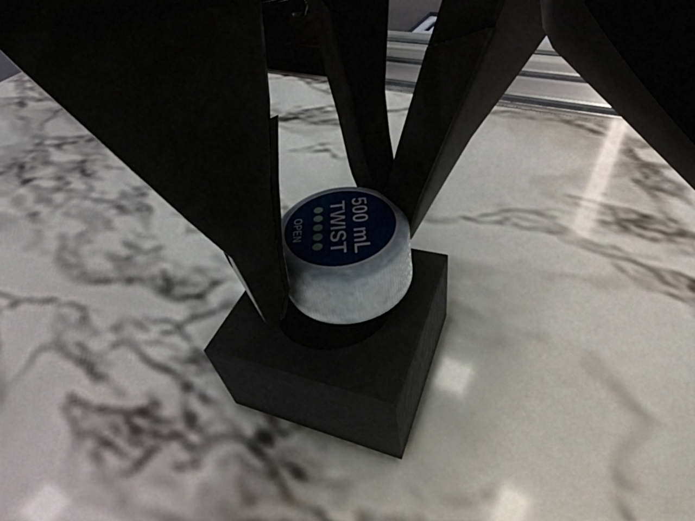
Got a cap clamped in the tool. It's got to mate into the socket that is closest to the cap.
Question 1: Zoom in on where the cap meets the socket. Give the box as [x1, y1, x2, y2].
[210, 130, 500, 420]
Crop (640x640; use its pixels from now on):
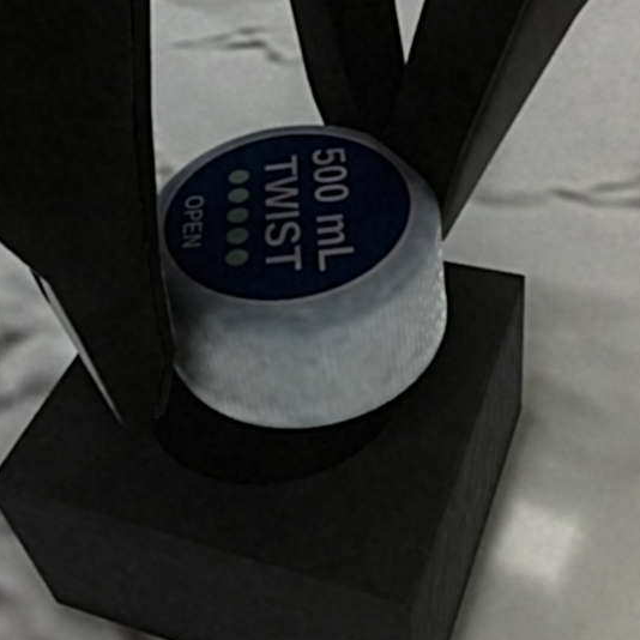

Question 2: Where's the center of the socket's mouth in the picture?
[272, 370]

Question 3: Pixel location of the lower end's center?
[305, 315]

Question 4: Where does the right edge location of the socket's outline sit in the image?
[403, 342]

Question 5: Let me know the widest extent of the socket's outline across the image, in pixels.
269 px

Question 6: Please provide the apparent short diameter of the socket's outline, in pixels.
202 px

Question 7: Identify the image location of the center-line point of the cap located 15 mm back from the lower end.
[286, 213]

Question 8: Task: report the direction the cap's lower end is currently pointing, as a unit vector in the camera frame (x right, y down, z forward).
[0.12, 0.69, 0.71]

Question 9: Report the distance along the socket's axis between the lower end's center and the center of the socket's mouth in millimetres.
11 mm

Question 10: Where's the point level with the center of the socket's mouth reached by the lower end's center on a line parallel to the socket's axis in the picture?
[317, 381]

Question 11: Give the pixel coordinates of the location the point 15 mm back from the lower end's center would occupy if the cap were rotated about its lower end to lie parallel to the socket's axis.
[285, 212]

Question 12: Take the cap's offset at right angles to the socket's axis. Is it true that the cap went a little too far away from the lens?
No

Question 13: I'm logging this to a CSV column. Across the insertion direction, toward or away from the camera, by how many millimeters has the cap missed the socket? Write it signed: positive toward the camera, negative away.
3

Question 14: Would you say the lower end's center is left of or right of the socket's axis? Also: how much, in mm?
Right, 5 mm

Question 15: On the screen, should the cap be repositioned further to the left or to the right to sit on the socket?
It should be repositioned further to the left.

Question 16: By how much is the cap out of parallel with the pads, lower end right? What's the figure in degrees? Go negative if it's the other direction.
0

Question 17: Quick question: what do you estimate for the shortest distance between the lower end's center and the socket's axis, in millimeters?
6 mm
